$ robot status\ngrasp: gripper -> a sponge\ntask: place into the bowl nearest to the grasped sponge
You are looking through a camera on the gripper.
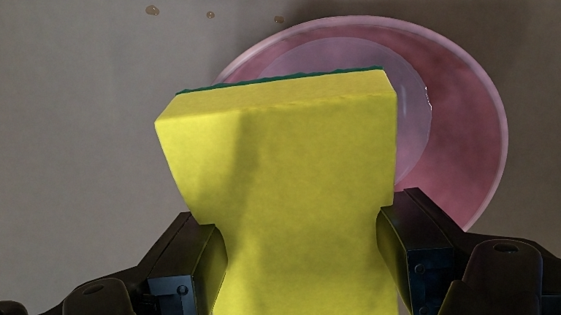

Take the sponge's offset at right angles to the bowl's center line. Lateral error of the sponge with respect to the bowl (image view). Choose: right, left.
Left

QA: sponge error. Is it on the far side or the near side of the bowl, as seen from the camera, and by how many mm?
Near side, 4.7 mm

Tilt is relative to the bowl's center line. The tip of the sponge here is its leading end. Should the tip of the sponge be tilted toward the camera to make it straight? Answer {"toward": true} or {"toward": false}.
{"toward": true}

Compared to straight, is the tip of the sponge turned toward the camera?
No

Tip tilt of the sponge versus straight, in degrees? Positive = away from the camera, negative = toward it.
+5°
